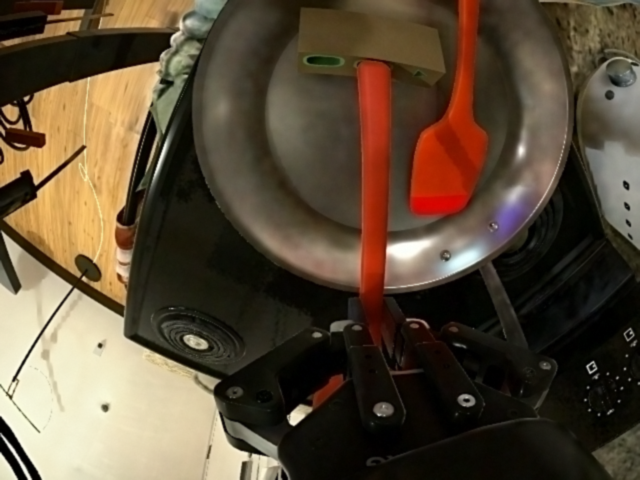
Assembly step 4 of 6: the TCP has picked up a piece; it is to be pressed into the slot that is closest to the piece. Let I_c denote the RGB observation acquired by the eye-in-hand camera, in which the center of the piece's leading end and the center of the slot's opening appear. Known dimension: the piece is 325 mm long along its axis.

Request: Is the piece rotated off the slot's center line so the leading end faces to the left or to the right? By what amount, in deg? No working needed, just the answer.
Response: 1 degree right

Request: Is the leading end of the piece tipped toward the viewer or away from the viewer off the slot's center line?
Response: toward

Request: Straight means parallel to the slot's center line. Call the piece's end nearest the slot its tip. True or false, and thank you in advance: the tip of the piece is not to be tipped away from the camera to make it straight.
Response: False

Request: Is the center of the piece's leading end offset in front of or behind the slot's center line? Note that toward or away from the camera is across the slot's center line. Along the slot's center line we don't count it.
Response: in front

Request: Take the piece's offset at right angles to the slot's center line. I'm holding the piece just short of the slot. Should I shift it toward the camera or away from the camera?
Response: I should shift it away from the camera.
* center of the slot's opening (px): (373, 66)
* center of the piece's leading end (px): (373, 62)
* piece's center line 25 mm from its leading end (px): (374, 99)
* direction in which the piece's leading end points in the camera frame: [0.01, -0.99, -0.15]
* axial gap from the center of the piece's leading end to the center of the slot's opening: 0.0023 m
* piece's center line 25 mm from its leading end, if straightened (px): (375, 97)
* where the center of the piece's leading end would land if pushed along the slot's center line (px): (373, 59)
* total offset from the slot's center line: 0.0075 m
